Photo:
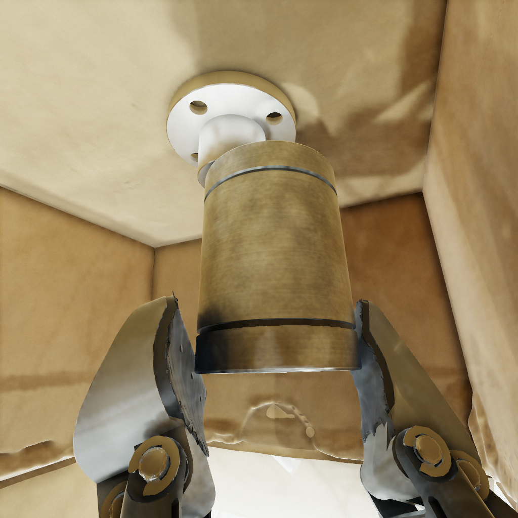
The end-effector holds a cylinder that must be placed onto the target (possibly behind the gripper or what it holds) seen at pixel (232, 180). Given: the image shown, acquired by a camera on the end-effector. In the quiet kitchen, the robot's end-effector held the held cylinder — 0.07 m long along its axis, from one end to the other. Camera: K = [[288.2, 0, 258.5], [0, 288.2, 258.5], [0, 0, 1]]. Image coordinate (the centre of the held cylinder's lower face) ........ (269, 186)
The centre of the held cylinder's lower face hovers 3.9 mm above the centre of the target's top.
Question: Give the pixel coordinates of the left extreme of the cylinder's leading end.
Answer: (206, 187)
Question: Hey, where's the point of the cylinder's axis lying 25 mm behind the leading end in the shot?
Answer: (271, 242)
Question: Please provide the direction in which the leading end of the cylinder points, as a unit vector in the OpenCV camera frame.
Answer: [-0.02, -0.93, 0.37]
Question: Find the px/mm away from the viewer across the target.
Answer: 1.4
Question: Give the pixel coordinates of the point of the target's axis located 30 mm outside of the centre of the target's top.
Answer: (232, 248)
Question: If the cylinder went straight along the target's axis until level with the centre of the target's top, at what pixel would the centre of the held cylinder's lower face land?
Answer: (269, 178)
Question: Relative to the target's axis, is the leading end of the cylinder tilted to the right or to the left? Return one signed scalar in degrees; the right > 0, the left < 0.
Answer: 0
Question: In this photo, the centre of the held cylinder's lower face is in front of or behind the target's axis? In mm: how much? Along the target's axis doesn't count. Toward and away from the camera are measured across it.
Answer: 0.9 mm in front
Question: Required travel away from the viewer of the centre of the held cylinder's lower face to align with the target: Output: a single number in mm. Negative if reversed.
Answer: +0.9
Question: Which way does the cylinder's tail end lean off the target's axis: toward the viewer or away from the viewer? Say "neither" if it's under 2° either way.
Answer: toward
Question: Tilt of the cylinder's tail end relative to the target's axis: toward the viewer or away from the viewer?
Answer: toward
